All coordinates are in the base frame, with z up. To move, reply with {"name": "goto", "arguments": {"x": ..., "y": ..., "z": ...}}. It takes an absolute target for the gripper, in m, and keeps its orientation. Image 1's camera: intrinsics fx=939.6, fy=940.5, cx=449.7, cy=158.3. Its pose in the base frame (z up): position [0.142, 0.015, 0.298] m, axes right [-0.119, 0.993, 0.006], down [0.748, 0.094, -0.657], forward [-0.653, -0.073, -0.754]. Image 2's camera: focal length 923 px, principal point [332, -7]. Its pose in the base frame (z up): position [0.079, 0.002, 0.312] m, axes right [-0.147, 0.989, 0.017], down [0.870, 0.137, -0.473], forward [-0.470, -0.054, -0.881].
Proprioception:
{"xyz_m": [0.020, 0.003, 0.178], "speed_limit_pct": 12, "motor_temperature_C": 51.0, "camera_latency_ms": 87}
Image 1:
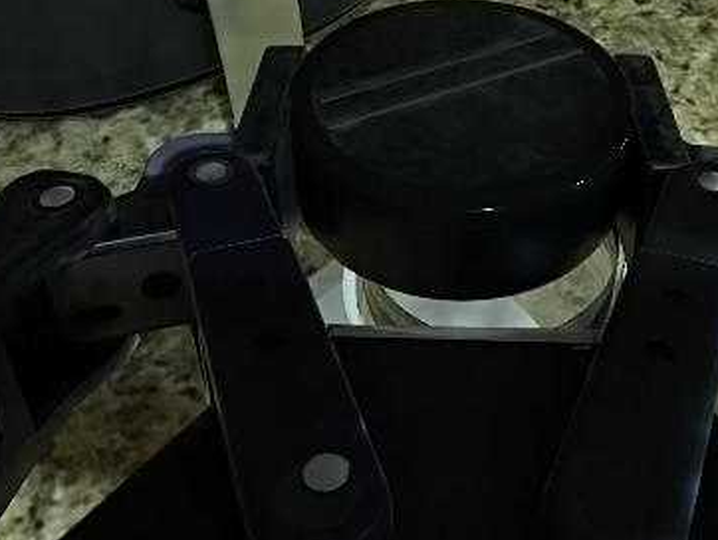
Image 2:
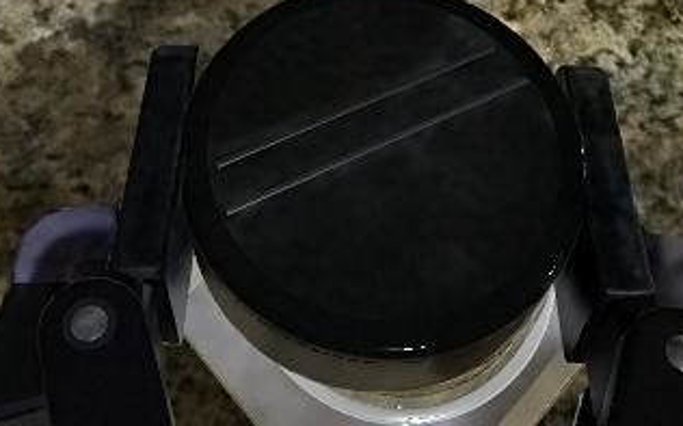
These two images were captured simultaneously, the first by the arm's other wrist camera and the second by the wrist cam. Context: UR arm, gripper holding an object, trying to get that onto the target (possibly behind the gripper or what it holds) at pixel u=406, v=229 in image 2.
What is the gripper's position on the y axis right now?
0.003

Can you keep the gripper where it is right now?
{"name": "goto", "arguments": {"x": 0.020, "y": 0.003, "z": 0.178}}

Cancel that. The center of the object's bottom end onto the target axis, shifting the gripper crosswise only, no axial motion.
{"name": "goto", "arguments": {"x": 0.020, "y": 0.009, "z": 0.178}}
